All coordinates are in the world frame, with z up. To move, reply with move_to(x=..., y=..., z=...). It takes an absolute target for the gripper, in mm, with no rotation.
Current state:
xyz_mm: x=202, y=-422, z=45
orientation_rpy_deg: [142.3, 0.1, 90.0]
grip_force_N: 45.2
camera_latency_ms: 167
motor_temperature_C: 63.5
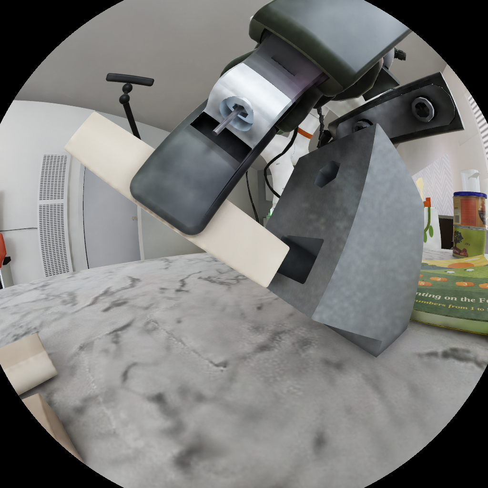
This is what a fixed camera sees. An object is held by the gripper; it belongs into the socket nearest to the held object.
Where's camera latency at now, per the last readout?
167 ms

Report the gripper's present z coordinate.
45 mm
